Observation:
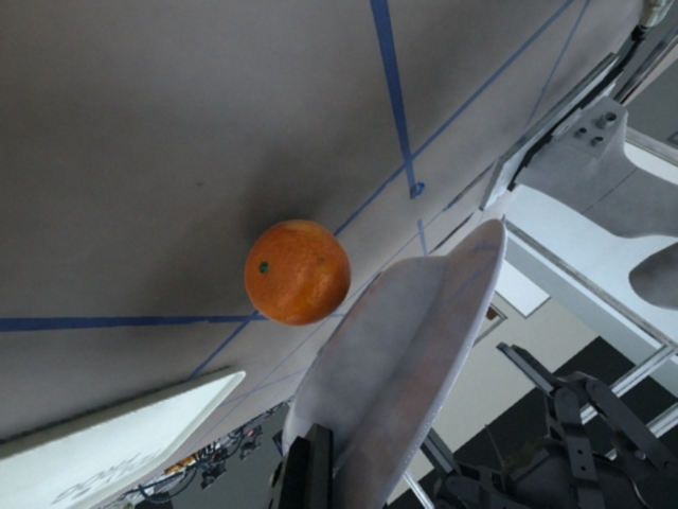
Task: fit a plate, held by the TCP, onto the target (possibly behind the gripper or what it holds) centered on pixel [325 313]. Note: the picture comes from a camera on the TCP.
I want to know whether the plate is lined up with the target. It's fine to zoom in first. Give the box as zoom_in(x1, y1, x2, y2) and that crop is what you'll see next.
zoom_in(260, 250, 450, 440)
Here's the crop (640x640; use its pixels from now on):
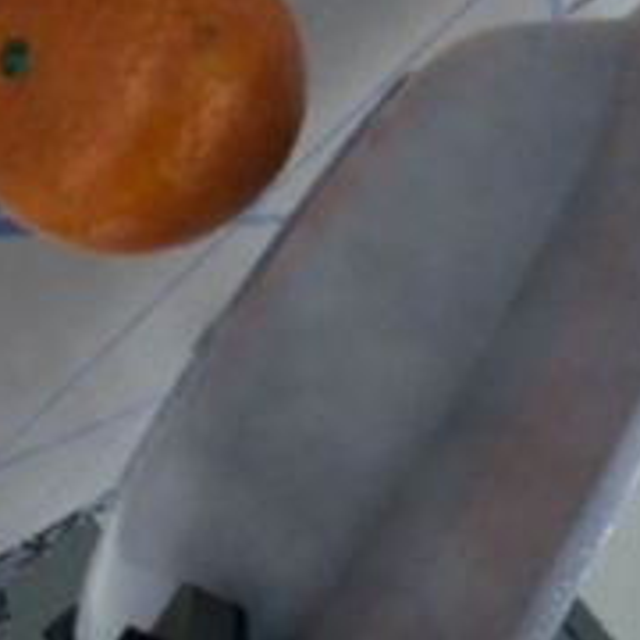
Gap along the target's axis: 17.9 mm
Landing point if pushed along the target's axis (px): [219, 213]
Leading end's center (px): [272, 281]
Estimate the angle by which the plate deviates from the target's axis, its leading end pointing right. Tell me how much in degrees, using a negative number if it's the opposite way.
-15.4
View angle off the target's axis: 75.1°
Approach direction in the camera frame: [-0.61, -0.69, 0.39]
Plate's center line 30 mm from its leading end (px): [396, 377]
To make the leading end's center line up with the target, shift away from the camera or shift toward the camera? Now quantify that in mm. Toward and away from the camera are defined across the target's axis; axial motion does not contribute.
Hard to tell from this view: probably between 5.0 mm toward and 7.0 mm away. A closer look or another angle would help.
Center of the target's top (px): [220, 212]
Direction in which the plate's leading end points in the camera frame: [-0.81, -0.54, 0.24]
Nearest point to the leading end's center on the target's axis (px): [273, 281]
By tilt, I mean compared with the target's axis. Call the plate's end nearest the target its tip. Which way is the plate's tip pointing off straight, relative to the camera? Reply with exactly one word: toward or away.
toward
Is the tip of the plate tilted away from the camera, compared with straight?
No
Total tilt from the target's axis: 16.3°
